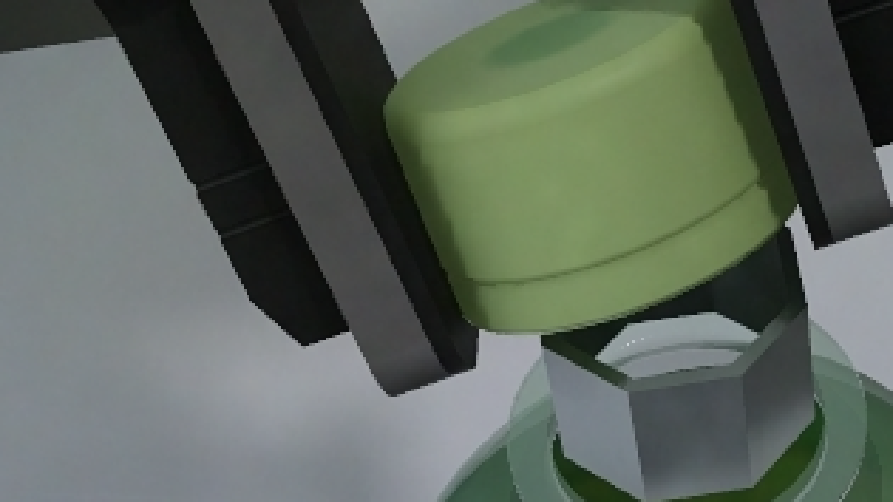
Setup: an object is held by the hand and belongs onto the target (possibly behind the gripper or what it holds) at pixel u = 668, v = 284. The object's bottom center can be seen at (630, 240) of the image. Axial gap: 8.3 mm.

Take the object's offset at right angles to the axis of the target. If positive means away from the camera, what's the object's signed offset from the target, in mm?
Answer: -2.4 mm

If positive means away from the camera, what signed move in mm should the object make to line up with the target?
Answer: +2.4 mm

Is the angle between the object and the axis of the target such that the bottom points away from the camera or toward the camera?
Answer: toward

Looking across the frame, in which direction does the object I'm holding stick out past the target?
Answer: To the left.

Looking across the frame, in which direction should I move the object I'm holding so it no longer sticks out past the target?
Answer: To the right.

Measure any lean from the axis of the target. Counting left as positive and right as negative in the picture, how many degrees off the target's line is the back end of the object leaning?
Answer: 12°

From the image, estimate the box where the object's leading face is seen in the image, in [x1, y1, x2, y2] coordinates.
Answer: [461, 157, 802, 335]

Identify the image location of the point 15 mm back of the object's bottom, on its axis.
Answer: (564, 72)

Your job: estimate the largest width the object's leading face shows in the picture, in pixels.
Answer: 363 px

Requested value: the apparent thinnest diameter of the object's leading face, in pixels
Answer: 127 px

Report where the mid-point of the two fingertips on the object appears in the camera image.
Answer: (611, 193)

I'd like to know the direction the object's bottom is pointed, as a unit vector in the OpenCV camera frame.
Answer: [0.31, 0.87, 0.38]

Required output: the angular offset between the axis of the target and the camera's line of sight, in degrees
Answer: 43 degrees

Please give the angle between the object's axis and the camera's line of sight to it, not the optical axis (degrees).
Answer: 70 degrees

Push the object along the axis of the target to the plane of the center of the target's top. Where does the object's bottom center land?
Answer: (641, 309)

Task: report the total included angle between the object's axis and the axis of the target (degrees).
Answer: 27 degrees
